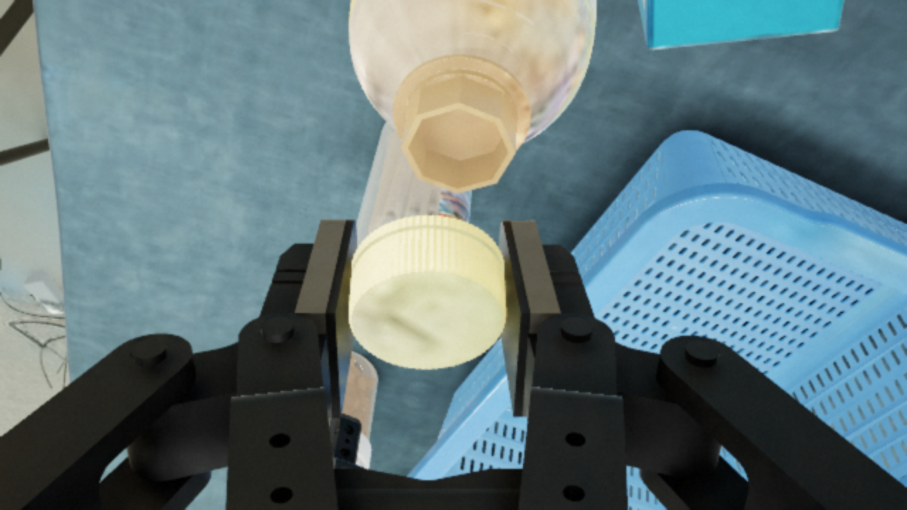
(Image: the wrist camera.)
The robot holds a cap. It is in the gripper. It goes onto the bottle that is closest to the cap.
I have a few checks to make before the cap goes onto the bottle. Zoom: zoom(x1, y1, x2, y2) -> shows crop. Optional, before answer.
zoom(240, 40, 640, 440)
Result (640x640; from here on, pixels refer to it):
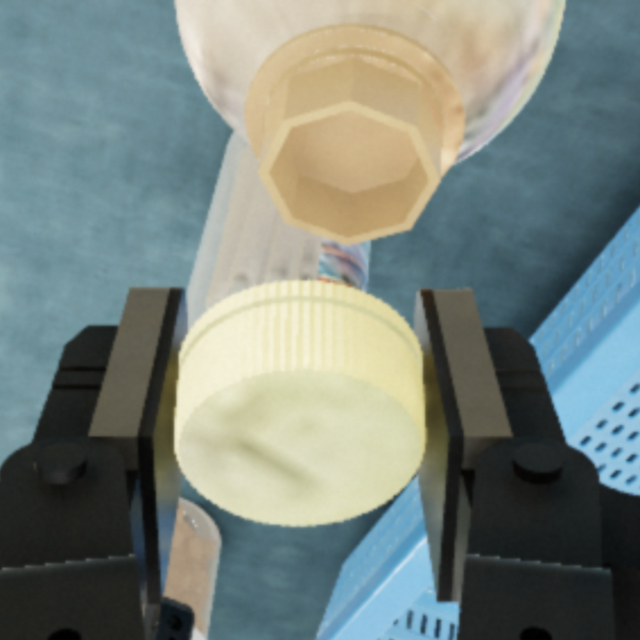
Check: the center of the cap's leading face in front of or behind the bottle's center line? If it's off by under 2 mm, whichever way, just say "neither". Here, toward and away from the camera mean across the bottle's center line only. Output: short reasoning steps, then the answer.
Leading end at (300, 368), bottle at (348, 177)
Gap along the axis ≈ 30.8 mm
Pushed straight on, it lands at (317, 210)
Its miss has a component of 35.9 px away from the viewer
Scale that way ≈ 5.6 px/mm
Offset = 35.9 / 5.6 = 6.4 mm
Answer: behind
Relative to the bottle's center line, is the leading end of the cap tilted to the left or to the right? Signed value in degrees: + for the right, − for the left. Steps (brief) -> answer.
Leading end at (300, 368)
10 mm back along its center line: (301, 429)
If it were straight, that would be at (294, 429)
The difference has a component of 7.0 px to the right
At about 8.38 px/mm, that's 7.0 / 8.38 = 0.8 mm
Its back end leans asin(0.8 / 10) = 5° that way, so its leading end points to the left
Answer: -5
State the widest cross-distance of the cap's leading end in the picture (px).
244 px
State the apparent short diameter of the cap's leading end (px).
168 px
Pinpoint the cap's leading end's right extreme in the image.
(422, 372)
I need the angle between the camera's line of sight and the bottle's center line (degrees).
38°
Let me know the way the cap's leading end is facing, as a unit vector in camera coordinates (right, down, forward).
[-0.03, -0.71, 0.70]
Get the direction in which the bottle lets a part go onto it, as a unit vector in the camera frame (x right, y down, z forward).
[0.06, -0.71, 0.70]
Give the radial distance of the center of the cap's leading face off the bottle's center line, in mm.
7.5 mm
